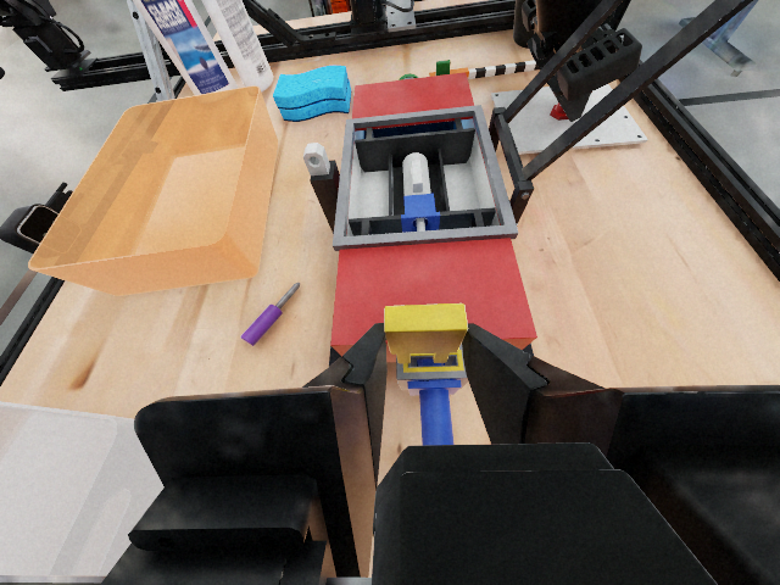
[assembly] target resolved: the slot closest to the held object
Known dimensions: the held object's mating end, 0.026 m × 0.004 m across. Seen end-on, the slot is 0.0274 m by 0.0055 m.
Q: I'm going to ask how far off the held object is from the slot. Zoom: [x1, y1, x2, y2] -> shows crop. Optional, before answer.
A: [360, 250, 490, 380]
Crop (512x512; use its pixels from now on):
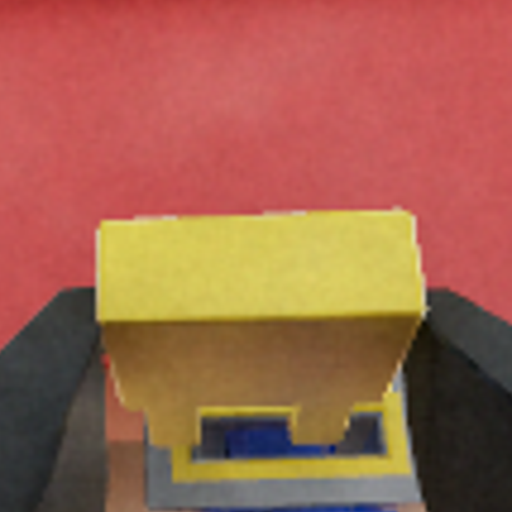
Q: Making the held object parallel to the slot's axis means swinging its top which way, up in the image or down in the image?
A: Down
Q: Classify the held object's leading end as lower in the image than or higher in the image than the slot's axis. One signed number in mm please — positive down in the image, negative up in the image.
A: 1
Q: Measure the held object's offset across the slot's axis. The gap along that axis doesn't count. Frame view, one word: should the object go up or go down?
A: up
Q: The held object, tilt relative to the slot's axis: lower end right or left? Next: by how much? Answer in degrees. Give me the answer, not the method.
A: Left, 1°
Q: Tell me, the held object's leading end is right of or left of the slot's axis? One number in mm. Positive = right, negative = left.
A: -6
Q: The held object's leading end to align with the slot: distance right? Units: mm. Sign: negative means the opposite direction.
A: 6
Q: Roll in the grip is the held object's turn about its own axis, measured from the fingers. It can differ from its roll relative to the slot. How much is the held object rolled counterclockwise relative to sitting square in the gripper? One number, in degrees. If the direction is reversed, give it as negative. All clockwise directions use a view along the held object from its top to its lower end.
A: -1
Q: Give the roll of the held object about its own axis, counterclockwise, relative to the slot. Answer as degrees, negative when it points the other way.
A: 0
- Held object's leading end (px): (244, 438)
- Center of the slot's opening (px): (286, 436)
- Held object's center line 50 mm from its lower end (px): (253, 307)
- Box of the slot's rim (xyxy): [189, 410, 388, 462]
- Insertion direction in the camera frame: [0.10, 0.46, 0.88]
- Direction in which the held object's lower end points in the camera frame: [0.08, 0.49, 0.87]
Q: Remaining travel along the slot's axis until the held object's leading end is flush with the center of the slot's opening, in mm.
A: Can't tell exactly from nearly end-on: roughly 0 to 17 mm. A look from the side would settle it.
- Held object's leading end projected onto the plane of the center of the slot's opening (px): (244, 446)
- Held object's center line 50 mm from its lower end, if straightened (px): (247, 324)
